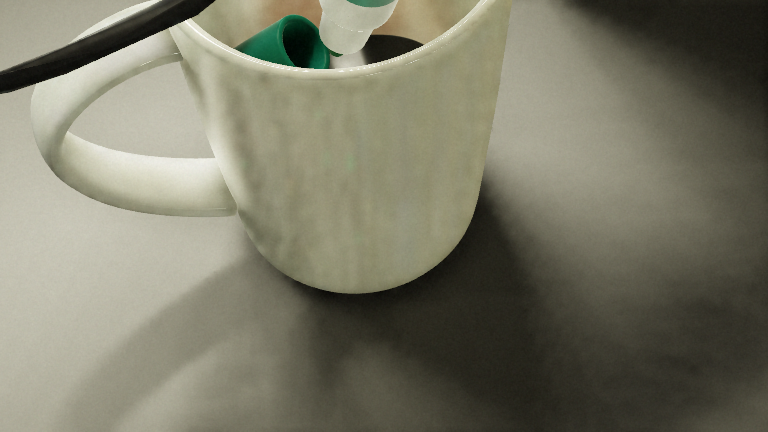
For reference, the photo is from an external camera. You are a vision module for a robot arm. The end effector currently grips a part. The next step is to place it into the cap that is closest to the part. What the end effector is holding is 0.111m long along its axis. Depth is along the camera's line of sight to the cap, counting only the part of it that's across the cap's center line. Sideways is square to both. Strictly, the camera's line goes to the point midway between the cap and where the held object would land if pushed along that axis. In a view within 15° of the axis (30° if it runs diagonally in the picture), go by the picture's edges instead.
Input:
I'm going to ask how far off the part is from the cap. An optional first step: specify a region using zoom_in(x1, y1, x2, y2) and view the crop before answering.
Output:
zoom_in(260, 0, 440, 180)
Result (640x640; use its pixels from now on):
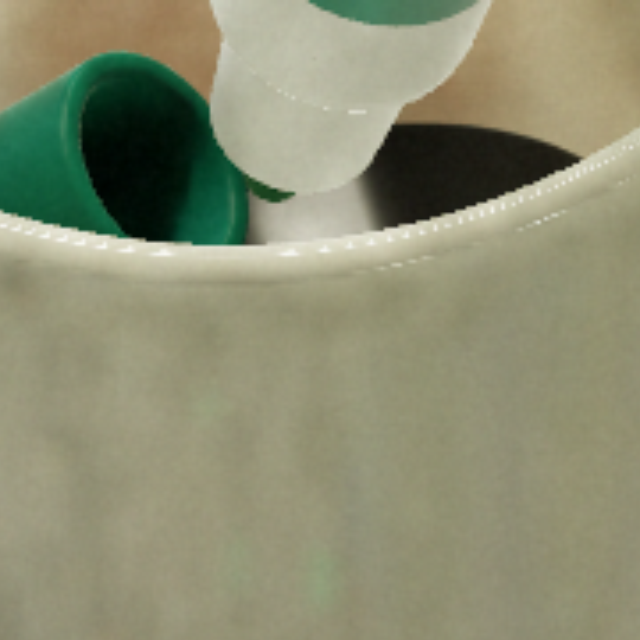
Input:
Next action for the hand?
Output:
Swing the part's back end 20° toward the bottom of the picture and 20° away from the viewer, pivoting on its leading end. Move the part 4.7 mm toward the top of the picture and 4.3 mm toward the viewer. Then guide it straight in.
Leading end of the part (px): (270,183)
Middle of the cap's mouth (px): (159,167)
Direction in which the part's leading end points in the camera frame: [-0.22, 0.49, 0.84]
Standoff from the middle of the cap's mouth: 3.4 mm
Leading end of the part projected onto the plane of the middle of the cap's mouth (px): (236,205)
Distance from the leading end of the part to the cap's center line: 6.4 mm
